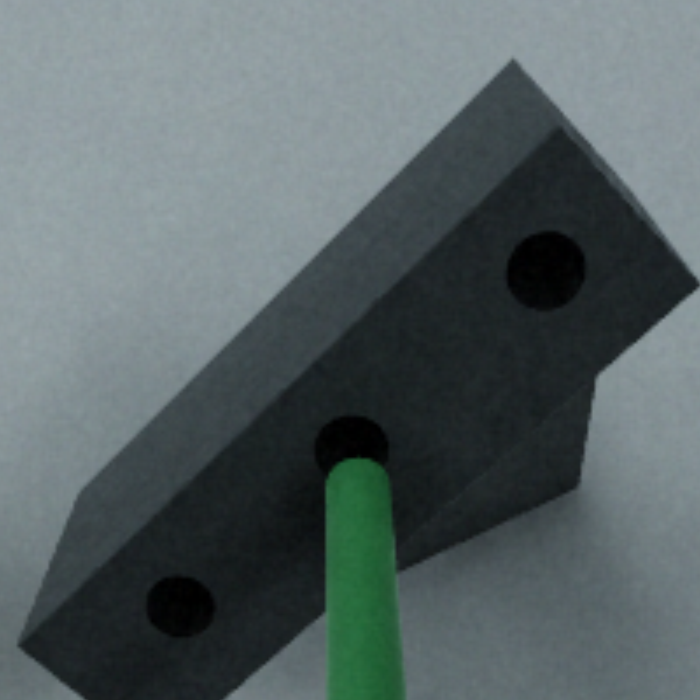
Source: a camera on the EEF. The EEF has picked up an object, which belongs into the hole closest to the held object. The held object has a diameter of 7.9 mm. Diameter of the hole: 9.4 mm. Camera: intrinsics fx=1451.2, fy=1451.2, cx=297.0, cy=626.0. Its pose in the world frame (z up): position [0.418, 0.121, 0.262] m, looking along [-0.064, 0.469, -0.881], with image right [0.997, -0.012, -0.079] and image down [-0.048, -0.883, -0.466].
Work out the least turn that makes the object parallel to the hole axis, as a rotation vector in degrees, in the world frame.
[-5, 0, -1]
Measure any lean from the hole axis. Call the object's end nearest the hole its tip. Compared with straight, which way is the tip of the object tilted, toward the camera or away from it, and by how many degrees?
Toward the camera, 4°
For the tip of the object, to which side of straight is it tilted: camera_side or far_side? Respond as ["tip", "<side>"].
["tip", "camera_side"]
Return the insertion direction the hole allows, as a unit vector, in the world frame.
[0.00, 0.84, -0.55]
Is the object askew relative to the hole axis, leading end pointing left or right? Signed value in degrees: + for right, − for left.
-1
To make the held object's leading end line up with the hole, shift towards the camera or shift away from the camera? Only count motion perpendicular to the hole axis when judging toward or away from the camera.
towards
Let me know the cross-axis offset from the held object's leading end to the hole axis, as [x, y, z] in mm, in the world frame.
[-0.6, 1.5, 2.3]
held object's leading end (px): [357, 486]
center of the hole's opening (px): [351, 450]
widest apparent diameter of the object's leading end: 64 px
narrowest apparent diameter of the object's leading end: 56 px
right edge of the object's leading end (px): [389, 486]
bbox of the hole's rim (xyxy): [313, 414, 388, 484]
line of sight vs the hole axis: 22 degrees
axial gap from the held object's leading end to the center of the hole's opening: 5 mm
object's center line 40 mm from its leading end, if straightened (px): [359, 648]
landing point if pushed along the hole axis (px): [357, 470]
